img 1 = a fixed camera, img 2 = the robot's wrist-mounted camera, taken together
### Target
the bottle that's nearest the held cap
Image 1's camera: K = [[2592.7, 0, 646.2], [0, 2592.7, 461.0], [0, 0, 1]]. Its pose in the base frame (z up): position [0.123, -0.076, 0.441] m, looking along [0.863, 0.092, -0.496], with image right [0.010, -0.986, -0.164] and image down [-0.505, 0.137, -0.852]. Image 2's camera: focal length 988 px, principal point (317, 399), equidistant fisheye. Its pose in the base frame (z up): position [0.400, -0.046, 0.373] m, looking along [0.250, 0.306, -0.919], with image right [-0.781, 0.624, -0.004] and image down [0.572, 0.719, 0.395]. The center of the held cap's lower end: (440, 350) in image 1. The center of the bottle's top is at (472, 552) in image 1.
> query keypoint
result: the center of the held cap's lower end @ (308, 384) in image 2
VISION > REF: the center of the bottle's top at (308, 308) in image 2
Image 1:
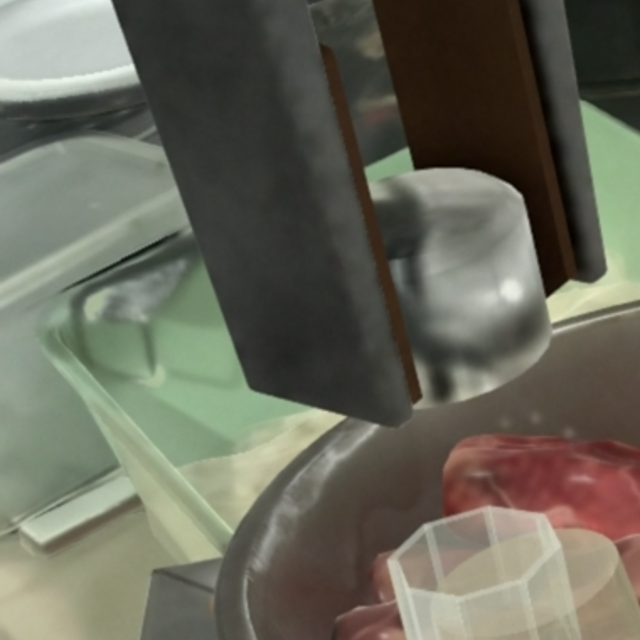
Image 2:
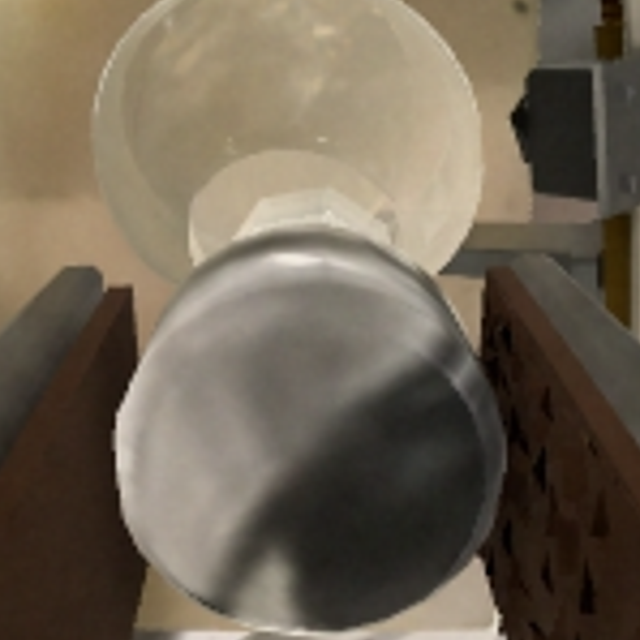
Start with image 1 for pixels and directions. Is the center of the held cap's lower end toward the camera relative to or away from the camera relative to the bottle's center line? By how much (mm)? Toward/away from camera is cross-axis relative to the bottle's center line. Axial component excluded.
toward, 2.9 mm
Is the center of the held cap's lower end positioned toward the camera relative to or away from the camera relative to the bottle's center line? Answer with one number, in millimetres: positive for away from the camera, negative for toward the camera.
-2.9
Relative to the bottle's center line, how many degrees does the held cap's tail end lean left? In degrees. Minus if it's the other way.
0.7
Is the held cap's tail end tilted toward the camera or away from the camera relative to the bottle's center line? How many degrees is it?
toward, 0.5 degrees
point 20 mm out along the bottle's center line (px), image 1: (443, 427)
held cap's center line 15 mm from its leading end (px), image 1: (414, 248)
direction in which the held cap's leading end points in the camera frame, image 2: [-0.01, -0.40, 0.92]
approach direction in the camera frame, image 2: [0.00, -0.40, 0.92]
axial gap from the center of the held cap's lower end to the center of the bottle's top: 32.7 mm
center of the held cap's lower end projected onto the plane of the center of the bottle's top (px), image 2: (312, 282)
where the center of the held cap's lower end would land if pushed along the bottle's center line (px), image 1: (488, 559)
